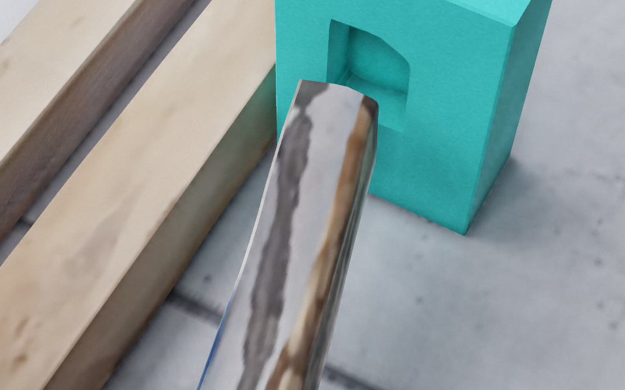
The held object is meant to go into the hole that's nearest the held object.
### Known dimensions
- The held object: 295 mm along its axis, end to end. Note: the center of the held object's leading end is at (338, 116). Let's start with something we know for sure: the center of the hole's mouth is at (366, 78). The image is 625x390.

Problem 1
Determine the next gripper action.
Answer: Swing the held object's back end 15° left and 2° toward the camera, pivoting on its leading end. Then slide it straight in.
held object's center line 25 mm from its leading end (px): (313, 200)
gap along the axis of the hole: 15 mm
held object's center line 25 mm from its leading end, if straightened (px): (291, 187)
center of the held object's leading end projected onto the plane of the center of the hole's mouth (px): (364, 77)
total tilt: 15°
